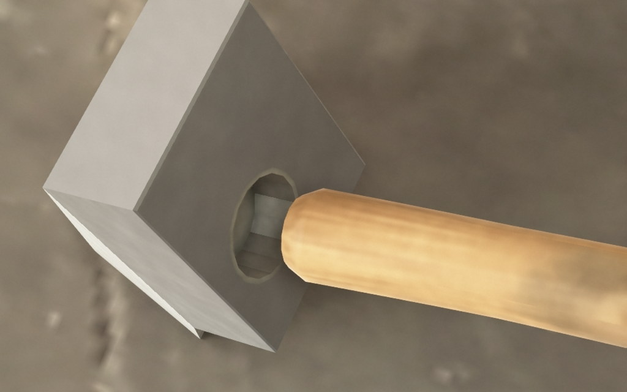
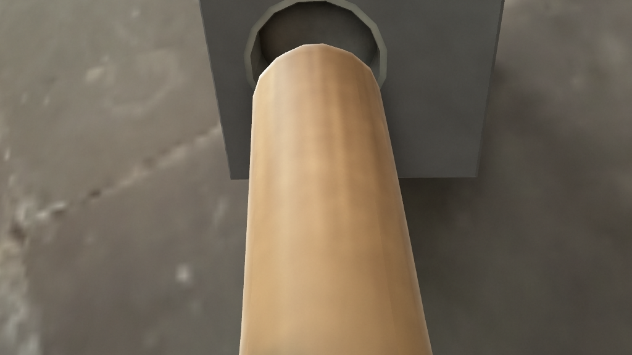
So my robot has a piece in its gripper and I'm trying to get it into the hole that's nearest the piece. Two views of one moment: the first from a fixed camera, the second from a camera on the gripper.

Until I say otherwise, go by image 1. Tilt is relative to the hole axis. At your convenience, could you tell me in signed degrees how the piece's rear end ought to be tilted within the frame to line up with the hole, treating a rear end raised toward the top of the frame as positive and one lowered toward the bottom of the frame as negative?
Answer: -4.3°
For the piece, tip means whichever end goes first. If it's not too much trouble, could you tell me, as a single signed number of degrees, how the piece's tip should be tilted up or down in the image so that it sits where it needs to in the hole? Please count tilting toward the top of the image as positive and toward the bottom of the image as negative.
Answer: +4.3°
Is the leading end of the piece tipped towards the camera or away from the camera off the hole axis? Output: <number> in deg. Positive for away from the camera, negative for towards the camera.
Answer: -6.8
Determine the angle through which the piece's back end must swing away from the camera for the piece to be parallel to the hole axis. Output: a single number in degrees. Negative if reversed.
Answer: -6.8
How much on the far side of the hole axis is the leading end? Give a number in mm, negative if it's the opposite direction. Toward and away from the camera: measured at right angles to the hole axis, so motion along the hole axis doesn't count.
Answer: +0.1
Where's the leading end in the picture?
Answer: (297, 232)
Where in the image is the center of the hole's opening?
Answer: (265, 226)
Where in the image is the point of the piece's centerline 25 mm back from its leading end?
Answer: (375, 244)
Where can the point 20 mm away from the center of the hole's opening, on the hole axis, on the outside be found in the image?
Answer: (320, 240)
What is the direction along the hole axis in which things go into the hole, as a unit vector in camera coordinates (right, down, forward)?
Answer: [-0.82, -0.19, 0.54]
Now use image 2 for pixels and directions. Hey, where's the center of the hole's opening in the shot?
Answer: (315, 65)
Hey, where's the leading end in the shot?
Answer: (314, 86)
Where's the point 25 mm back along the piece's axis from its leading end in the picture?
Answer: (323, 154)
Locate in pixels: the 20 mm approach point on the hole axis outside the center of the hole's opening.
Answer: (310, 105)
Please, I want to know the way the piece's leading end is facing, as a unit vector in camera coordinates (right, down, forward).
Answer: [-0.07, -0.66, 0.75]
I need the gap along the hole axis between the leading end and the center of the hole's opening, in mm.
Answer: 11.6
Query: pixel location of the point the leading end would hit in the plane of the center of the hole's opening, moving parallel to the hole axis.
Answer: (317, 64)
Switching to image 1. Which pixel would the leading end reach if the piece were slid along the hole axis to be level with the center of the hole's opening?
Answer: (266, 224)
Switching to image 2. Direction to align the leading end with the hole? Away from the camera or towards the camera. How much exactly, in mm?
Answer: 0.2 mm away
